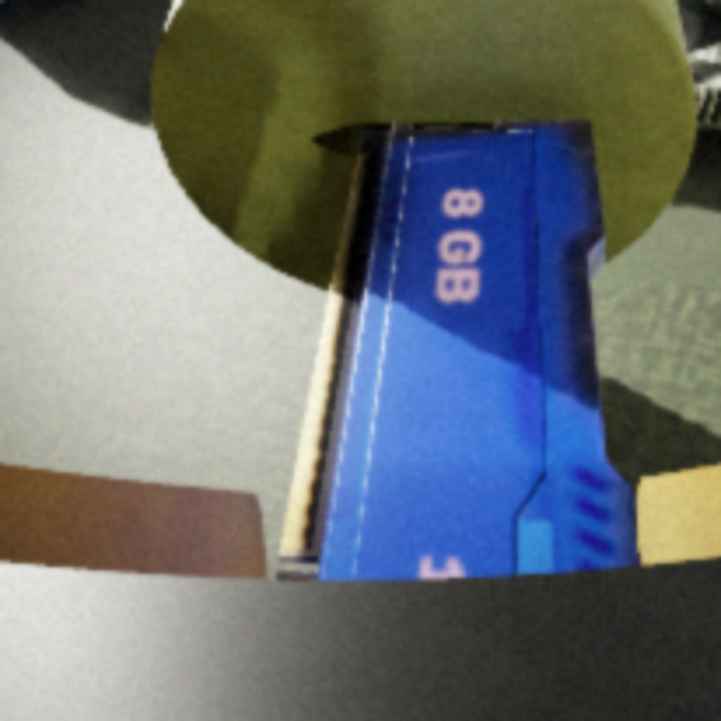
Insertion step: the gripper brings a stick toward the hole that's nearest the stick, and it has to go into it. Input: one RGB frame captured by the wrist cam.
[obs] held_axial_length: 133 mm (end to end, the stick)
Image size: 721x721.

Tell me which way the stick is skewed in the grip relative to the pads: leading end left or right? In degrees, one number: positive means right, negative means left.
4
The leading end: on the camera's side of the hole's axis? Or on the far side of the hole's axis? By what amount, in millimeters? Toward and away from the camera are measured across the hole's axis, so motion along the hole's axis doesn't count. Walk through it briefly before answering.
Leading end at [475, 133], hole at [420, 140]
Gap along the axis ≈ 6.0 mm
Pushed straight in, it lands at [476, 106]
Its miss has a component of 37.6 px towards the camera
Scale that way ≈ 4.83 px/mm
Offset = 37.6 / 4.83 = 7.8 mm
Answer: 7.8 mm to the camera's side
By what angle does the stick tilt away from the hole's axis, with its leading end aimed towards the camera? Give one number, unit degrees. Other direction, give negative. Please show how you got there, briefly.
If it were straight, the stick would be seen about 43° from end-on
It's seen about 32° from end-on
Its tail end leans 43 - 32 = 11° towards the camera, so its leading end points away from the camera
Answer: -11
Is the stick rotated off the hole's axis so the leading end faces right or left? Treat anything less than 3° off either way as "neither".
neither
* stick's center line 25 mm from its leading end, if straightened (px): [472, 263]
